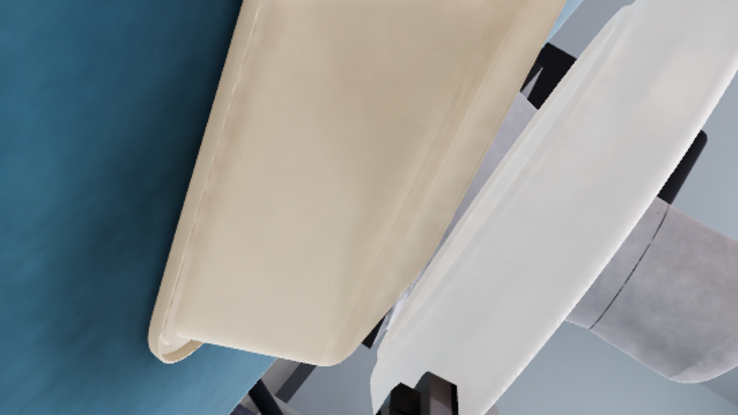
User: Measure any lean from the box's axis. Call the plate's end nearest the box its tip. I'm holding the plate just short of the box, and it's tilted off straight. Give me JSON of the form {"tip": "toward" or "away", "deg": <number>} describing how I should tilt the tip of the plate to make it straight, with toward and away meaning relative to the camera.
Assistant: {"tip": "away", "deg": 8}
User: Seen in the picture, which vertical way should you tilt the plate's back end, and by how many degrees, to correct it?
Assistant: Up, 4°
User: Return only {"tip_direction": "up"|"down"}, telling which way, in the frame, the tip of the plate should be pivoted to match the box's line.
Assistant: {"tip_direction": "down"}
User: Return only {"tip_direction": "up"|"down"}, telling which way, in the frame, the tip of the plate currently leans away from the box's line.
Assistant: {"tip_direction": "up"}
